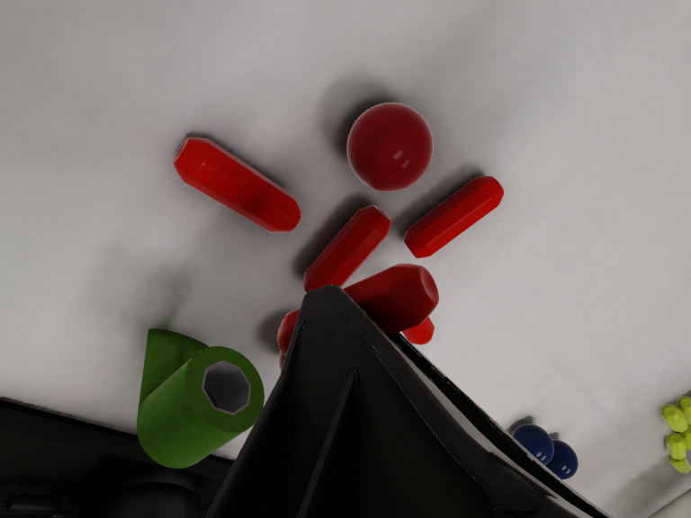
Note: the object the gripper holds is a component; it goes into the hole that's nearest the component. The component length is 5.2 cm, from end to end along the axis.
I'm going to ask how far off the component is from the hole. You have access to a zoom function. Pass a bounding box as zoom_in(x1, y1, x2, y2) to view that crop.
zoom_in(90, 128, 480, 518)
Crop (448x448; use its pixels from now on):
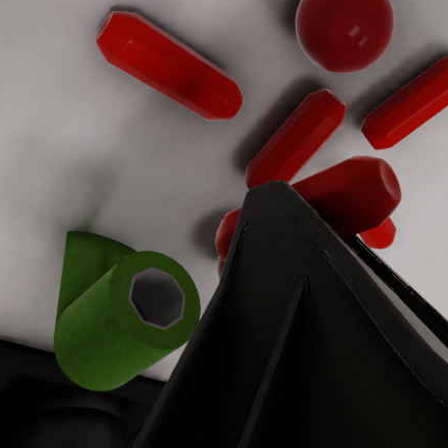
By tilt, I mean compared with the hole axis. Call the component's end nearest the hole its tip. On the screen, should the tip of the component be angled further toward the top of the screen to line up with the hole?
No
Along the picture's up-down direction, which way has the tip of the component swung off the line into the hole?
Upward
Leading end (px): (228,246)
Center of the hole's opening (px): (158,297)
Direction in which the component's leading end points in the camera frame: [-0.79, 0.39, 0.48]
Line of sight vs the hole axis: 41°
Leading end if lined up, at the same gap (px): (227,244)
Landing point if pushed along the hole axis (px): (159,298)
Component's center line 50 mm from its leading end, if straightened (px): (361,145)
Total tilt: 12°
